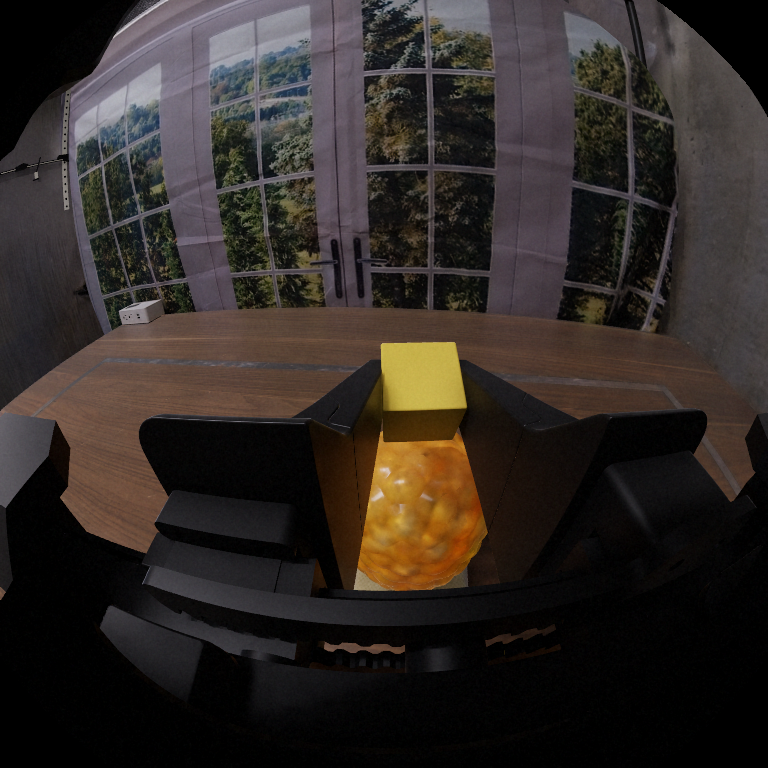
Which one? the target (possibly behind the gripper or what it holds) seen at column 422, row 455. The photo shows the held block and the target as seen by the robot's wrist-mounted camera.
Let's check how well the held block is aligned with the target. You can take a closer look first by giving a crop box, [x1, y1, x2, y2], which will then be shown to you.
[310, 320, 540, 550]
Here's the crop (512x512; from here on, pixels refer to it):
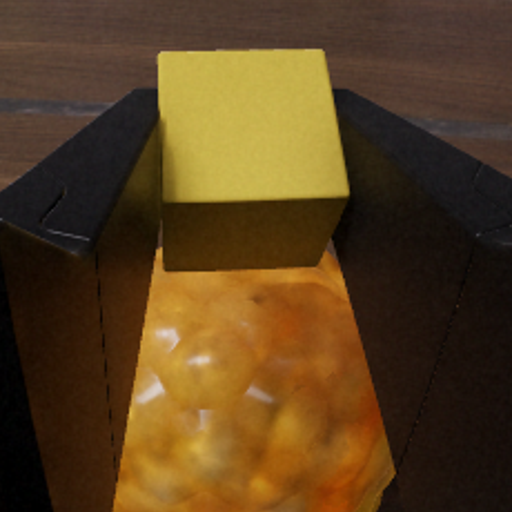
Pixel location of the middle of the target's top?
(249, 301)
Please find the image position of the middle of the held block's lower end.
(236, 202)
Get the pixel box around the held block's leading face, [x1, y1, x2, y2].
[160, 136, 318, 274]
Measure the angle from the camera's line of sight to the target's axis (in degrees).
46
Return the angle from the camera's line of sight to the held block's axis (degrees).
27
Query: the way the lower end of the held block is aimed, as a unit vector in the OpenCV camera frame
[0.01, 0.53, 0.85]
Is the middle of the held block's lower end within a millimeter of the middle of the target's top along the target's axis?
No
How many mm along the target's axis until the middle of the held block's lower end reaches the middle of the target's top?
31 mm
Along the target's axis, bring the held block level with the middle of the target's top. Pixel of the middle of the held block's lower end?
(231, 333)
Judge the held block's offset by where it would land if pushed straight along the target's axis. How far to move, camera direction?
9 mm away from the camera.
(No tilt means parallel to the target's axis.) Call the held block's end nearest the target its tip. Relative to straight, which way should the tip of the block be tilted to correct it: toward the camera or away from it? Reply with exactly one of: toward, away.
toward
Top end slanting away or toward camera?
toward
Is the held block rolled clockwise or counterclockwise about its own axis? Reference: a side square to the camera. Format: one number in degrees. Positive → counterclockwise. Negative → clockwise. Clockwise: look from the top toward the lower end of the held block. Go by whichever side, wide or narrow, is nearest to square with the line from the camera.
13
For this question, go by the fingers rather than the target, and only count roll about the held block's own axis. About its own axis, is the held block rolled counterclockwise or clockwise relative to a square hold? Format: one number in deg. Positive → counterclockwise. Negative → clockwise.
2
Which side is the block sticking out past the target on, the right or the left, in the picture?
left
